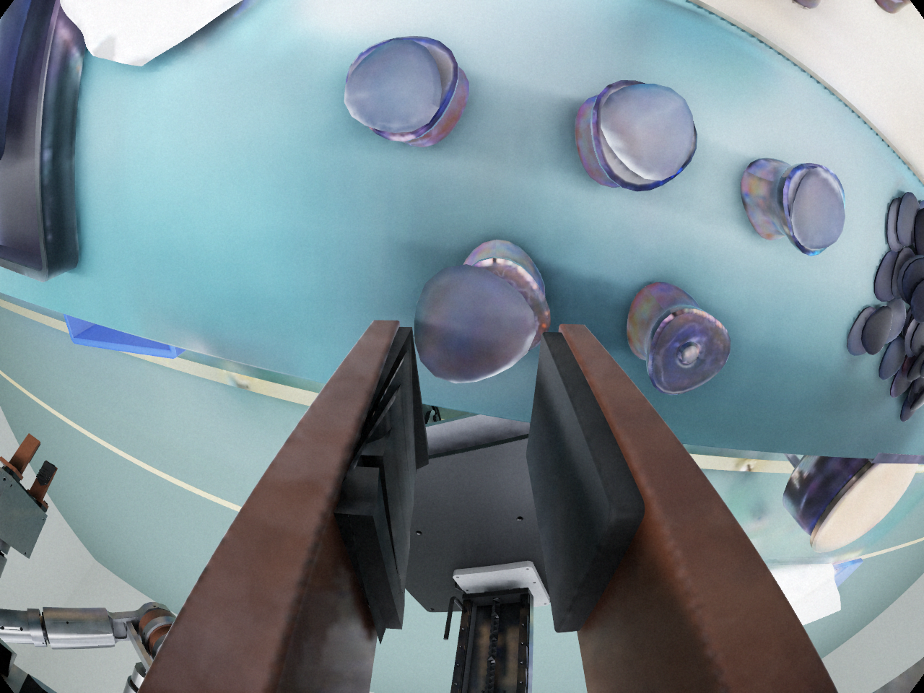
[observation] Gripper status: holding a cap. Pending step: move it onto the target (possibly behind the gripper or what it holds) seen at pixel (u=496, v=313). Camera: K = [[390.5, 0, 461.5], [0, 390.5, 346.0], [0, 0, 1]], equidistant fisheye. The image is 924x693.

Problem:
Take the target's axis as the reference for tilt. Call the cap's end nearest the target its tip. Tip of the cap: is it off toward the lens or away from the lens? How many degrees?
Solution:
Away from the lens, 7°
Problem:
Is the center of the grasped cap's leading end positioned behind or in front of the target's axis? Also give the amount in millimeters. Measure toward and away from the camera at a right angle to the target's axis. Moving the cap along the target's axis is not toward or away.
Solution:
in front, 4.9 mm
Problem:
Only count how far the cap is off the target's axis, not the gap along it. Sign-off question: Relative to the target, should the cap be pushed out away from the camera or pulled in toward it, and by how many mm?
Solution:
Out away from the camera, 4.9 mm
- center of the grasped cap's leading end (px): (471, 325)
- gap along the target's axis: 19.6 mm
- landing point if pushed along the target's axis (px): (479, 289)
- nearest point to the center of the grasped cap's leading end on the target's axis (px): (493, 356)
